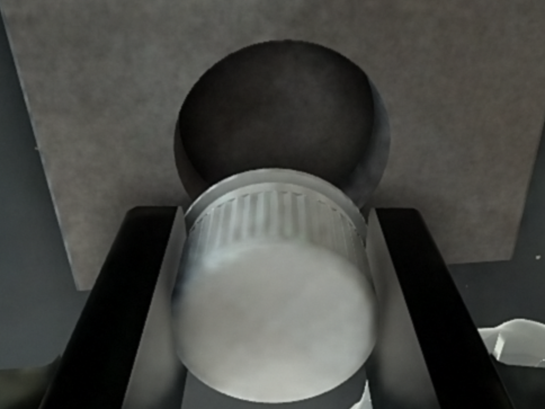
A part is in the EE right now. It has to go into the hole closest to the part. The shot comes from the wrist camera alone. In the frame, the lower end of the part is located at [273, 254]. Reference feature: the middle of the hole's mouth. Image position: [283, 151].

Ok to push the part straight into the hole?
No. Swing the part's tail end 4° right, pivoting on its leading end. Shift the part 3.7 mm right and 13.9 mm towards the camera. Then push it straight in.
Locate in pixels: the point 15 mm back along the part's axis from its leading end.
[274, 325]
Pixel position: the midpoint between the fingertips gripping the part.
[273, 265]
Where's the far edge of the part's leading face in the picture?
[287, 327]
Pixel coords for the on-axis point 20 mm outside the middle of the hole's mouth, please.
[300, 230]
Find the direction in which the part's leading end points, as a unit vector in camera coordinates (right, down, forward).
[-0.02, -0.55, 0.83]
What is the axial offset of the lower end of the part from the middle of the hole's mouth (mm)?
3.1 mm
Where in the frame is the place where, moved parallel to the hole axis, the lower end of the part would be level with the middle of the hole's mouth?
[272, 242]
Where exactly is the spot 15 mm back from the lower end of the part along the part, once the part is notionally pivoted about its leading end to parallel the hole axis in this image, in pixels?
[283, 324]
